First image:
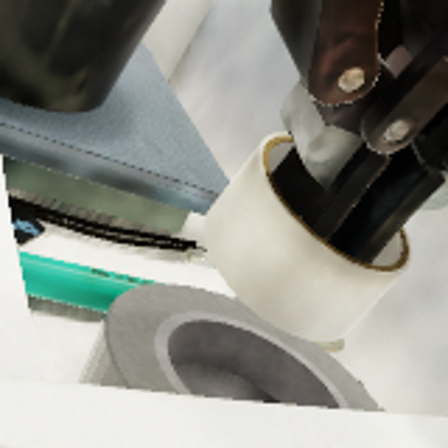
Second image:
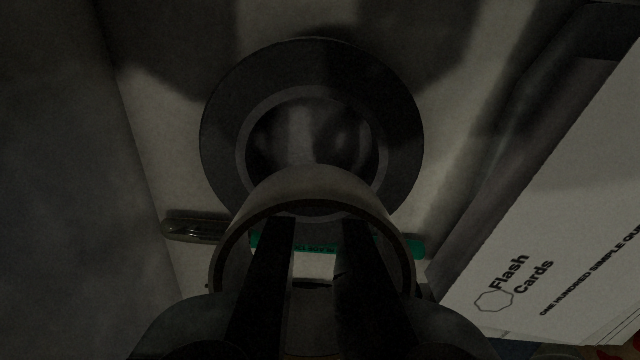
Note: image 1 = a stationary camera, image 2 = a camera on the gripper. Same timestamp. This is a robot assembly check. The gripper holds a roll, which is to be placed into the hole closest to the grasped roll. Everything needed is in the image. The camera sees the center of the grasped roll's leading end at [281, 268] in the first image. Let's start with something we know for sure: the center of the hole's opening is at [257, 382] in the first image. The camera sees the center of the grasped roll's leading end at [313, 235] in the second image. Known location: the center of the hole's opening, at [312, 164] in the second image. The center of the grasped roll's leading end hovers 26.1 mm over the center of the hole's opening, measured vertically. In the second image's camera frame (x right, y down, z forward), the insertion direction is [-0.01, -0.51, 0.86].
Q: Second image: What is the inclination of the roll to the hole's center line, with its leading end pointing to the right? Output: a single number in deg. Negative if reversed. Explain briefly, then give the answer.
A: Leading end at [313, 235]
20 mm back along its center line: [313, 280]
If it were straight, that would be at [312, 295]
The difference has a component of 0.8 px to the right
At about 4.34 px/mm, that's 0.8 / 4.34 = 0.2 mm
Its rear end leans asin(0.2 / 20) = 1° that way, so its leading end points to the left
Answer: -1

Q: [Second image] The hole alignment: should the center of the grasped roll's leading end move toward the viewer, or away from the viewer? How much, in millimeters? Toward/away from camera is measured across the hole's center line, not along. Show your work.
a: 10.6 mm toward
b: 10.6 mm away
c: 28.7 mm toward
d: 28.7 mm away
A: The second image: leading end at [313, 235], hole at [312, 164]
The first image: leading end at [281, 268], hole at [257, 382]
Let g be the gap along the axis, d the offset away from the second image's camera, and s the offset to the right in the second image
s ≈ 0.9 mm
In the second image it looks 21.4 mm out along the axis: 0.46 g + 0.89 d - 0.01 s = 21.4
In the first image it looks 26.2 mm out along the axis: 0.89 g + 0.31 d - 0.34 s = 26.2
Solving: g = 26.1 mm, d = 10.6 mm
Answer: a

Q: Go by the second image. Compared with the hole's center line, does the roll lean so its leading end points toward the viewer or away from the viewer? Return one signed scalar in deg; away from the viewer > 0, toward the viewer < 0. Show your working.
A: Leading end at [313, 235]
20 mm back along its center line: [313, 280]
If it were straight, that would be at [312, 295]
The difference has a component of 12.5 px toward the viewer
At about 2.82 px/mm, that's 12.5 / 2.82 = 4.4 mm
Its rear end leans asin(4.4 / 20) = 13° that way, so its leading end points away from the viewer
Answer: +13
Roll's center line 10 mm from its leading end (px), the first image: [305, 239]
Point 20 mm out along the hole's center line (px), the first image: [294, 316]
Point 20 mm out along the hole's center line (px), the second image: [311, 194]
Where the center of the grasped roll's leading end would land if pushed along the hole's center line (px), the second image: [314, 188]
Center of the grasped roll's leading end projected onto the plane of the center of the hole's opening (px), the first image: [234, 354]

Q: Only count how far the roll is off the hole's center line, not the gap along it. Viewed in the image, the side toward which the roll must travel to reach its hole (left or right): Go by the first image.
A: Right

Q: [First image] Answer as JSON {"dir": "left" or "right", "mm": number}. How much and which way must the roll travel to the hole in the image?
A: {"dir": "right", "mm": 8.3}
